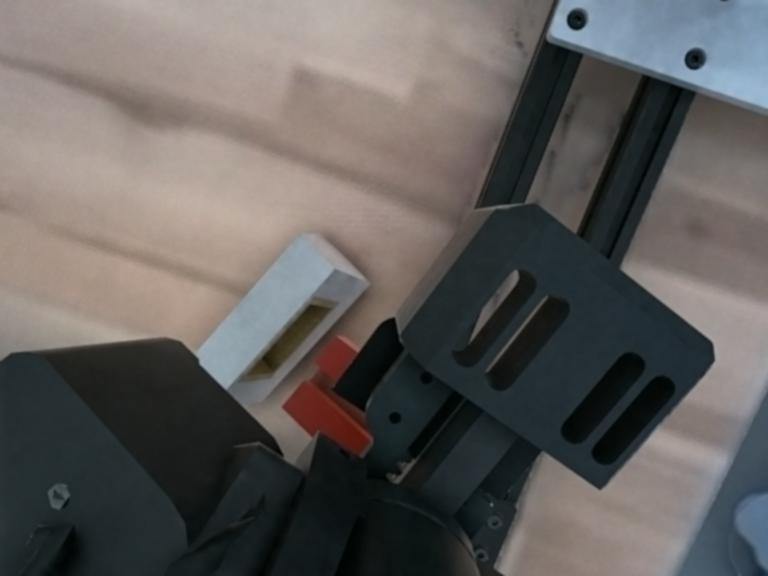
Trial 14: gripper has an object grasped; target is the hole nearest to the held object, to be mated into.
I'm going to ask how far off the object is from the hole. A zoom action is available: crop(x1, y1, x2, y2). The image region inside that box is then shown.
crop(220, 240, 400, 420)
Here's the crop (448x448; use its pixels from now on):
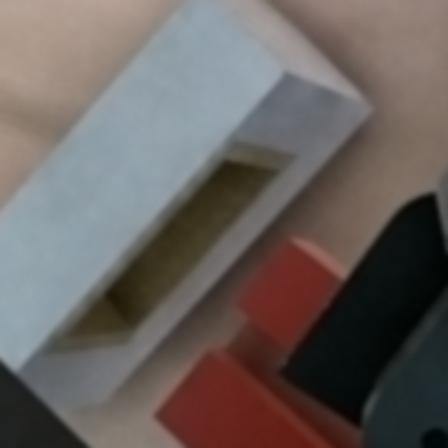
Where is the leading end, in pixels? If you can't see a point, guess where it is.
(233, 322)
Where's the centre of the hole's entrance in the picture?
(175, 250)
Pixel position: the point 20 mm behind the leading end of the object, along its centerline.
(313, 392)
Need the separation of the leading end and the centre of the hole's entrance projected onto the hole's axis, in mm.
18.4
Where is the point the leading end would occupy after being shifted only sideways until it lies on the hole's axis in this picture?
(234, 321)
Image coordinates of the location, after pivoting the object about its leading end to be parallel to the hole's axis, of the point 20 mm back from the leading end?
(301, 403)
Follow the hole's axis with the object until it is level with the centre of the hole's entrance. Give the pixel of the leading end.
(175, 252)
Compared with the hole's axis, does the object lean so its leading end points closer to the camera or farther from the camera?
closer
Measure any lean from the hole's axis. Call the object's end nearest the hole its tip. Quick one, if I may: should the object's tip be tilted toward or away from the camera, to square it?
Away
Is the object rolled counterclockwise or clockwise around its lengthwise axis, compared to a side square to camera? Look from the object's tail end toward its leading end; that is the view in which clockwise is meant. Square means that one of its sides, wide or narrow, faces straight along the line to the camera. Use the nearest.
counterclockwise
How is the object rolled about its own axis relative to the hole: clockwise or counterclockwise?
clockwise
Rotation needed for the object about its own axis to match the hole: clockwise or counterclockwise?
counterclockwise
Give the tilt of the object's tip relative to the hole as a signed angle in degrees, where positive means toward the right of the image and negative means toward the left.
-8°
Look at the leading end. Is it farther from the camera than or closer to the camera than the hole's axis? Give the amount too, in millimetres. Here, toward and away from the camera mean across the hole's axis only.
0.3 mm farther
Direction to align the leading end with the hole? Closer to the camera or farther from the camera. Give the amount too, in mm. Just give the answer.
0.3 mm closer
